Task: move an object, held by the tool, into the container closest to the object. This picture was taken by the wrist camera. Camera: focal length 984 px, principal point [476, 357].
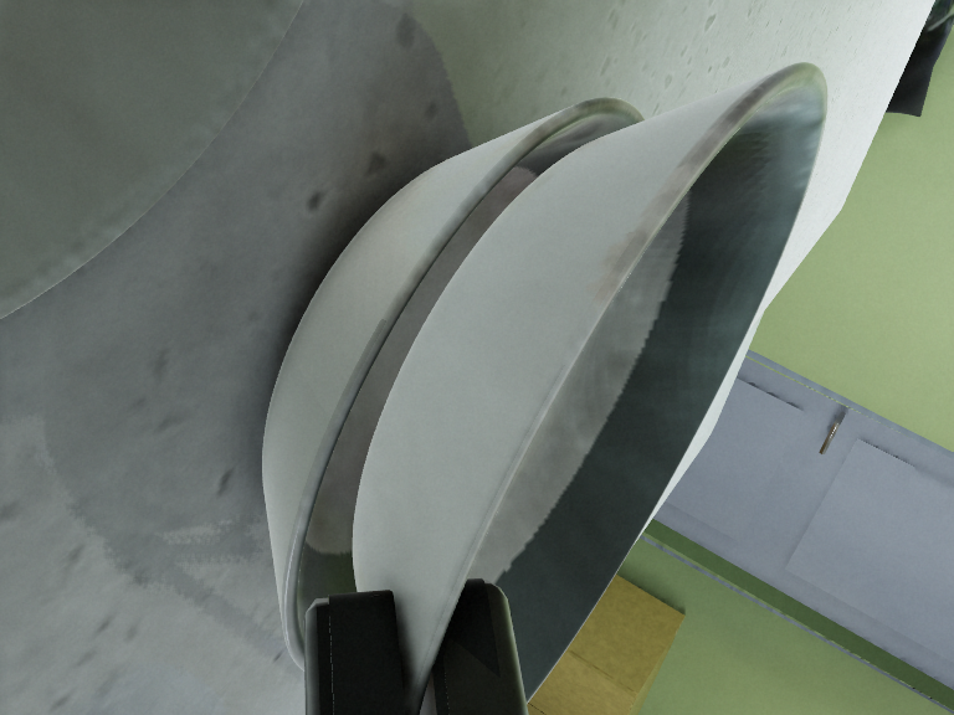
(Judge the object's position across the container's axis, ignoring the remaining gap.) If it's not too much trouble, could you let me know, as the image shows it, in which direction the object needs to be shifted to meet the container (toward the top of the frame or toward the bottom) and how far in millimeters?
Toward the bottom of the frame, 3.4 mm
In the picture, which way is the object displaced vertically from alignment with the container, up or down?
Up
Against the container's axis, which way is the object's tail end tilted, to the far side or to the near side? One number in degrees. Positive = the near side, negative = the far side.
0
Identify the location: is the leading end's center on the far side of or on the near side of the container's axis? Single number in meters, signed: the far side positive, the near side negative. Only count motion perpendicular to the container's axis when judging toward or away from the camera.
-0.0228
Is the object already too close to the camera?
Yes
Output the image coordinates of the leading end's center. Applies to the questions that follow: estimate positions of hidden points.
[493, 366]
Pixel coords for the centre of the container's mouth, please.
[498, 398]
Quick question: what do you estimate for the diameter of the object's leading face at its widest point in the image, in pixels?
481
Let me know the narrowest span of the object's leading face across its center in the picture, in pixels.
156
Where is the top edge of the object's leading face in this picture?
[608, 161]
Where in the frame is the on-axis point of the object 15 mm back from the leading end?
[601, 425]
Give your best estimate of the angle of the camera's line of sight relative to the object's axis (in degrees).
72
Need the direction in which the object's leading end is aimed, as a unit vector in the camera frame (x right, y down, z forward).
[-0.83, -0.45, 0.34]
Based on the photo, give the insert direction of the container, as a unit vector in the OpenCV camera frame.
[-0.83, -0.45, 0.34]
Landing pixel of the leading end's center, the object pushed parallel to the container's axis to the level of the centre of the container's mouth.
[460, 348]
